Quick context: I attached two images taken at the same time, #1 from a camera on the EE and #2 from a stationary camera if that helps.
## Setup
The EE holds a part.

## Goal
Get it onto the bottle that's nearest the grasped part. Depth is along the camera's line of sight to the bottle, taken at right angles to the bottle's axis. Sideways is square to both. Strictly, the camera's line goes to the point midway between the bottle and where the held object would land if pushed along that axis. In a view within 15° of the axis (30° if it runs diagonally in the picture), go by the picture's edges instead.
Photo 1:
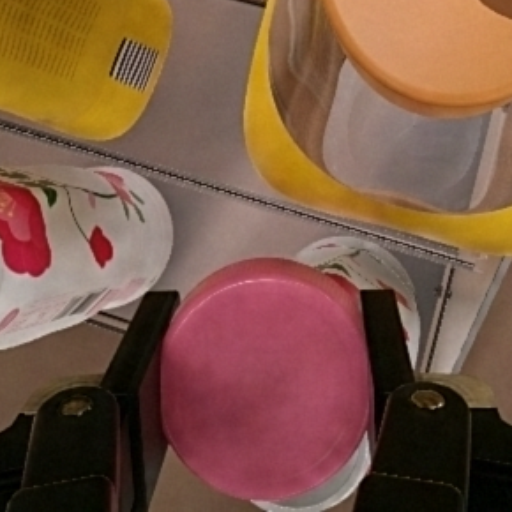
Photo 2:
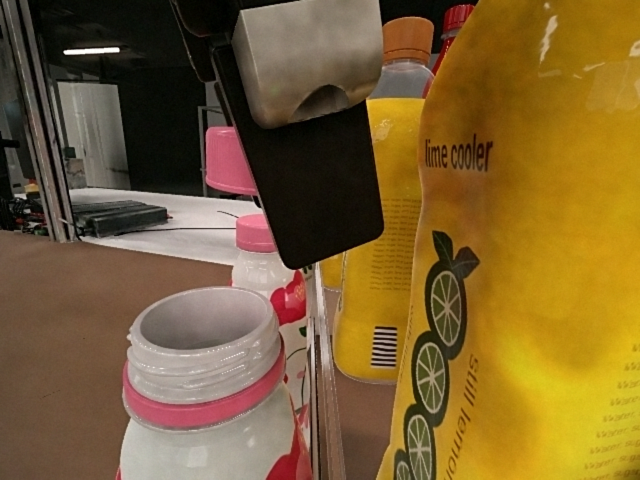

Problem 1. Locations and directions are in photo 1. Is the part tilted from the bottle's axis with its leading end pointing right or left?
left
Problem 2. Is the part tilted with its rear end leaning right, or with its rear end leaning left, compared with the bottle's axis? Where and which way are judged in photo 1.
right
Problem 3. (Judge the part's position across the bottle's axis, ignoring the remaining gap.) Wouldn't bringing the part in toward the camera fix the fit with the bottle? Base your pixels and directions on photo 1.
No
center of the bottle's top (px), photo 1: x=292, y=435
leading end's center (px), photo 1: x=267, y=368
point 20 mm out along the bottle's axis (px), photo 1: x=279, y=465
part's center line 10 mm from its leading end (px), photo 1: x=264, y=383
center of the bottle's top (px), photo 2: x=207, y=312
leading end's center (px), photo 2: x=291, y=178
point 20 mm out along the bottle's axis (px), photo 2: x=202, y=239
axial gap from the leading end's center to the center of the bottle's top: 35.0 mm
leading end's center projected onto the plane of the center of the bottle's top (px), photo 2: x=290, y=303
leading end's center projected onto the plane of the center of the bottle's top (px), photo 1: x=292, y=334
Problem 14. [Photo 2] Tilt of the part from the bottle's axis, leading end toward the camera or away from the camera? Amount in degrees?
away, 6°
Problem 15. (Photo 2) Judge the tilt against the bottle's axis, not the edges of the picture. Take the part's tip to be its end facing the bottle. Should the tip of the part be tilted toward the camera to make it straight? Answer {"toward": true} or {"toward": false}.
{"toward": true}
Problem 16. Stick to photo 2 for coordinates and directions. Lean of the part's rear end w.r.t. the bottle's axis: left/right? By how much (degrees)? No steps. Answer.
left, 2°
